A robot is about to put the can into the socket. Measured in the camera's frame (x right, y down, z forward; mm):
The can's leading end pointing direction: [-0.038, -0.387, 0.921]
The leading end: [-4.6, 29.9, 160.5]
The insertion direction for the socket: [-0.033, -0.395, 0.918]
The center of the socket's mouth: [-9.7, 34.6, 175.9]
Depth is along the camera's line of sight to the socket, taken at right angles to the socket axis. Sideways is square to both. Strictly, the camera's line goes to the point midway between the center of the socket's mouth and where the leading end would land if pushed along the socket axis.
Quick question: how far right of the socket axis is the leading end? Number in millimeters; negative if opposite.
4.4

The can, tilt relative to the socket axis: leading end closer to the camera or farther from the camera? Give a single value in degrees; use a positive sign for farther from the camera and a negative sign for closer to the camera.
0

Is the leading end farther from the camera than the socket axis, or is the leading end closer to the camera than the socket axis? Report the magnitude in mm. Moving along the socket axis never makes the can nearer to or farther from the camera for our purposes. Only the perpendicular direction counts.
10.6 mm closer
